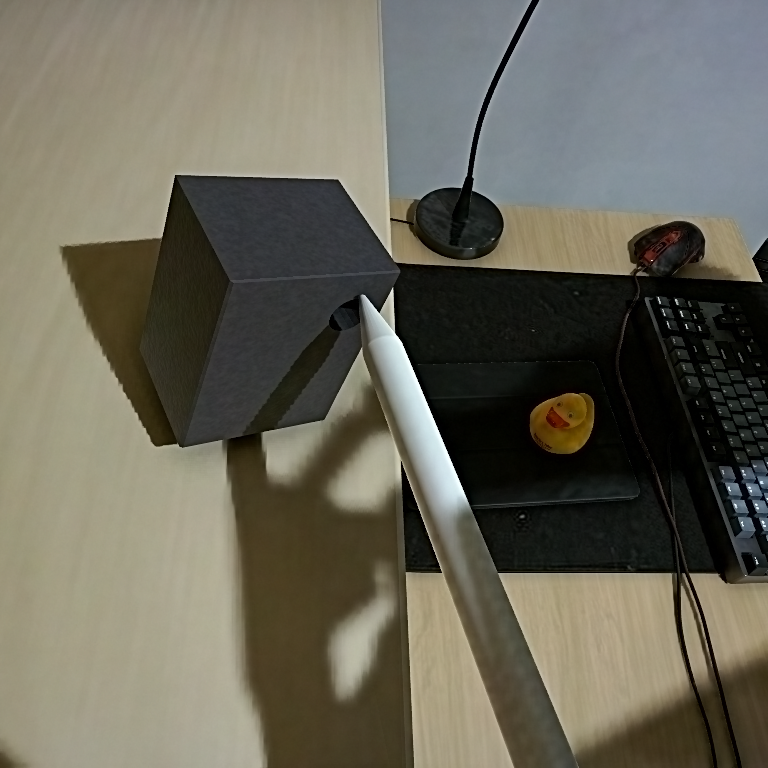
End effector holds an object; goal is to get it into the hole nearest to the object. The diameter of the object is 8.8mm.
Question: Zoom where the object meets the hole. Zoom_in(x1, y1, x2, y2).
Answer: zoom_in(280, 210, 480, 410)
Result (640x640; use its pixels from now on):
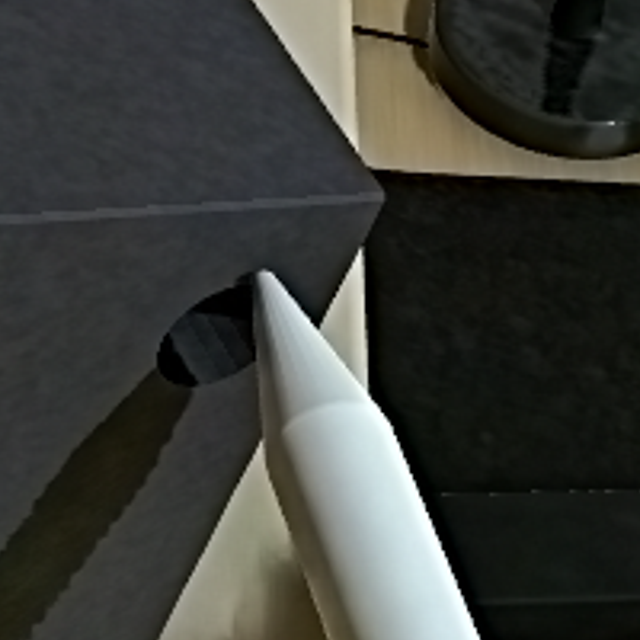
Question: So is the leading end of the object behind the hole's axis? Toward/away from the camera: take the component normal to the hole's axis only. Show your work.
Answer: Leading end at (260,276), hole at (222,336)
Gap along the axis ≈ 1.0 mm
Pushed straight in, it lands at (254,266)
Its miss has a component of 42.5 px toward the viewer
Scale that way ≈ 7.78 px/mm
Offset = 42.5 / 7.78 = 5.5 mm
Answer: no
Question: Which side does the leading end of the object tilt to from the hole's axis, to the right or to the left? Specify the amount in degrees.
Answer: right, 8 deg
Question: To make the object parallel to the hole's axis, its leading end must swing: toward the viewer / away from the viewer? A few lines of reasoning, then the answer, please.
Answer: If it were straight, the object would be seen about 55° from end-on
It's seen about 47° from end-on
Its rear end leans 55 - 47 = 8° toward the viewer, so its leading end points away from the viewer
Answer: toward
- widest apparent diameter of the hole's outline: 144 px
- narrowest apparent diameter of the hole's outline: 80 px
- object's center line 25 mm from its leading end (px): (363,537)
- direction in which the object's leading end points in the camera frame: [-0.29, -0.75, 0.59]
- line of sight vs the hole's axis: 56 deg
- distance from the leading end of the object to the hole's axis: 7.2 mm
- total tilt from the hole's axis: 12 deg
